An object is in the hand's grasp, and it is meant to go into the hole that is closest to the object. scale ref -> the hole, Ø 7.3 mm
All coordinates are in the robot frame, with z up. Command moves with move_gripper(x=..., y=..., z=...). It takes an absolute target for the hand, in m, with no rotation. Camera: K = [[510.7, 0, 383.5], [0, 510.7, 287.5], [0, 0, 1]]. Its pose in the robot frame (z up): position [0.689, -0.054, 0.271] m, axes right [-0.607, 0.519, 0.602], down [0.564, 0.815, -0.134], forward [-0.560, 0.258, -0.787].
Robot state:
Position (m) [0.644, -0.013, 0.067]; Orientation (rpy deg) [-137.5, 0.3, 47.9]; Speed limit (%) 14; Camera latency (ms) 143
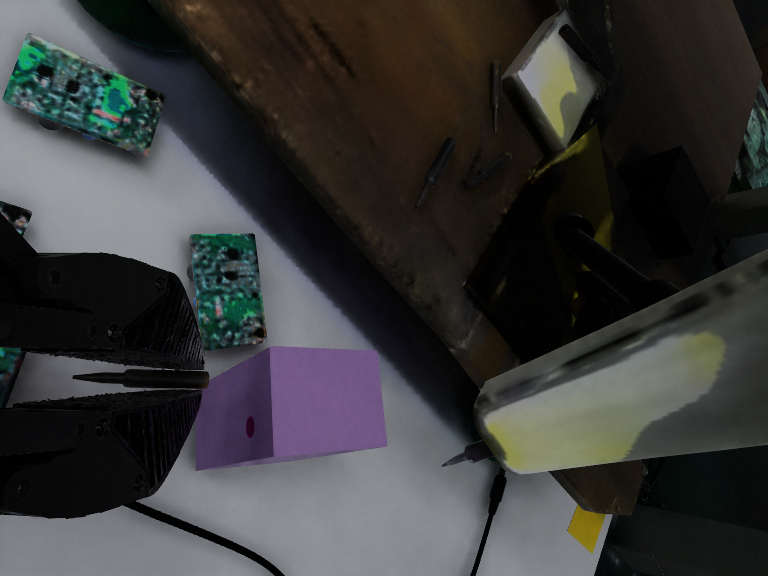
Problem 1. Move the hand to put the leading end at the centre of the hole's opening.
move_gripper(x=0.643, y=0.012, z=0.072)
